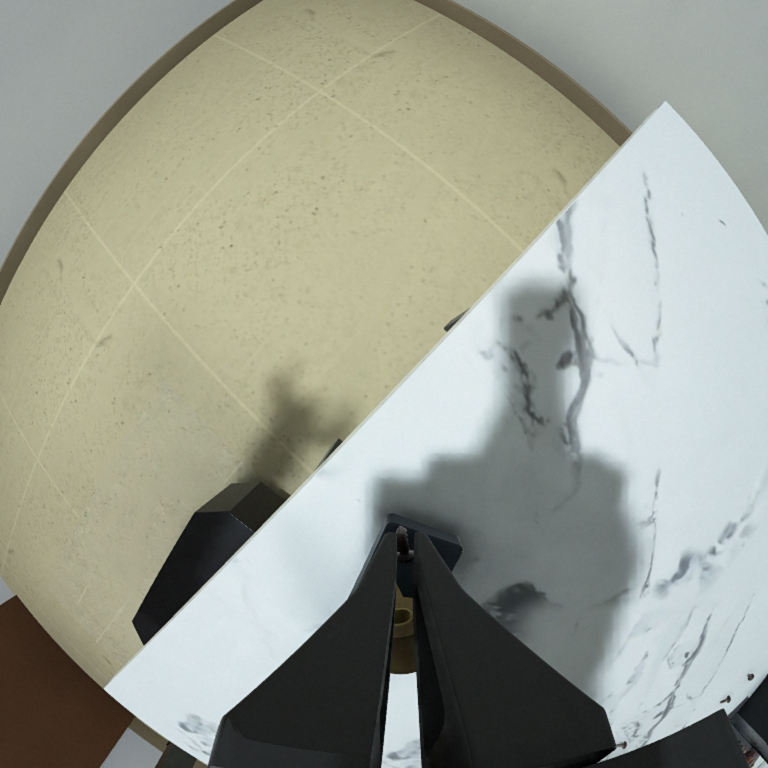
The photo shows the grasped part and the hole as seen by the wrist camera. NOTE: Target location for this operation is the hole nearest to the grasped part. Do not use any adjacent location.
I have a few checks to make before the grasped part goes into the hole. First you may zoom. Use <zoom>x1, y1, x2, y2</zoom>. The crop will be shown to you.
<zoom>340, 520, 490, 670</zoom>
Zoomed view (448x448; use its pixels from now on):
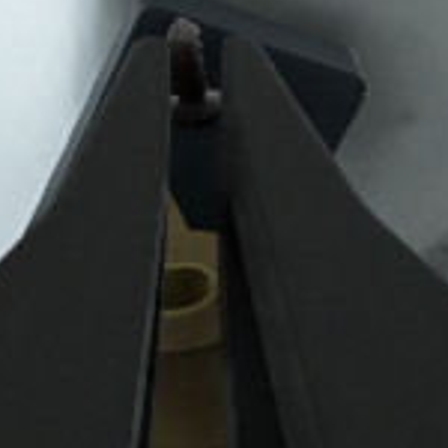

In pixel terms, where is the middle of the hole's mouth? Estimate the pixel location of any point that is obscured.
(174, 287)

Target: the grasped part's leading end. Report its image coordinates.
(196, 123)

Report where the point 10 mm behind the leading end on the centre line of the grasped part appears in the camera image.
(183, 31)

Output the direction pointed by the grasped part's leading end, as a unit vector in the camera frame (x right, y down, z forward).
[0.14, 0.99, -0.04]

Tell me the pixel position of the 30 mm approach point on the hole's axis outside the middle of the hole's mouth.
(139, 57)

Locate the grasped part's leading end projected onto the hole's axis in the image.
(147, 109)

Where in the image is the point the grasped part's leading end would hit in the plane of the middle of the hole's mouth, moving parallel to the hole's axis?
(220, 304)

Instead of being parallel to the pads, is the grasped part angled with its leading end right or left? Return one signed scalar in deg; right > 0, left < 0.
9

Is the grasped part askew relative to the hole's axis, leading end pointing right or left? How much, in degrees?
1° right

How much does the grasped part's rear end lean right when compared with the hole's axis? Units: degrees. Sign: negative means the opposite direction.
-1

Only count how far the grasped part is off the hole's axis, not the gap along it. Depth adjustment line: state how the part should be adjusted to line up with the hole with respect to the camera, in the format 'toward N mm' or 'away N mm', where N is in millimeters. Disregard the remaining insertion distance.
away 4.2 mm

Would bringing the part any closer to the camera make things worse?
Yes

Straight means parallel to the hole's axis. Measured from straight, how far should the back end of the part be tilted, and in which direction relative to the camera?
6°, toward the camera

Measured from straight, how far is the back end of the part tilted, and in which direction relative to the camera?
6°, away from the camera

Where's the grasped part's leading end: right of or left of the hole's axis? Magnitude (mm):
4.6 mm right
